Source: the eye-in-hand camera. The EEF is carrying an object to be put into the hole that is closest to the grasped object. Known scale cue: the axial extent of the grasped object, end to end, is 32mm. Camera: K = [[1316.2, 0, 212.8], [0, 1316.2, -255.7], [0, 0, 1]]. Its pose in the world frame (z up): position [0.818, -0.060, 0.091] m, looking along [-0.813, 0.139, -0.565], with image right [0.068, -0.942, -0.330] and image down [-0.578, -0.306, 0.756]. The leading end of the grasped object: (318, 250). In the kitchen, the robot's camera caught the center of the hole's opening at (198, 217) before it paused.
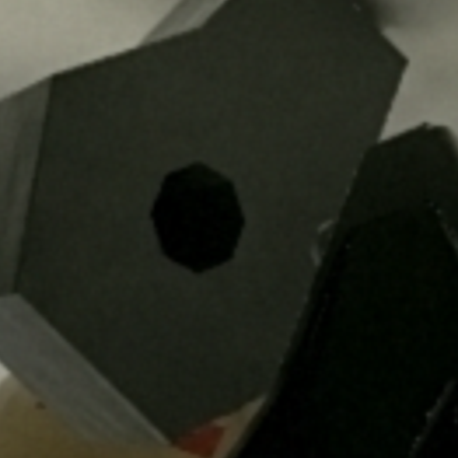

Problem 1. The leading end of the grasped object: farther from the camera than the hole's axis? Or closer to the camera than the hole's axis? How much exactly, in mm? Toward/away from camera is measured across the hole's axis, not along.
Farther, 3.9 mm
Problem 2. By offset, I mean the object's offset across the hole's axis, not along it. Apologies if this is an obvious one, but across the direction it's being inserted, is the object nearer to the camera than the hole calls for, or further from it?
further
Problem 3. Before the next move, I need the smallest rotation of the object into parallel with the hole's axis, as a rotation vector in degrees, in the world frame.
[1, 2, 2]
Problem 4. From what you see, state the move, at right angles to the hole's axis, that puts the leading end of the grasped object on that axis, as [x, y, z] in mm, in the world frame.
[2.9, 6.0, -3.0]
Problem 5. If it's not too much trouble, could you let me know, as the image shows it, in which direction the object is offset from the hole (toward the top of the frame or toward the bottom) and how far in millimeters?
Toward the bottom of the frame, 6.2 mm
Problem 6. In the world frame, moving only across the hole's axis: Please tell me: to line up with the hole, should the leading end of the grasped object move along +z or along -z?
-z
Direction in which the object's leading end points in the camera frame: [-0.49, 0.34, 0.81]
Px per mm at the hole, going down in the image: 8.3
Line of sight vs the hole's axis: 28°
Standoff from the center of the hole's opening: 20.0 mm
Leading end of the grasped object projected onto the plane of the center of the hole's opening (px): (233, 263)
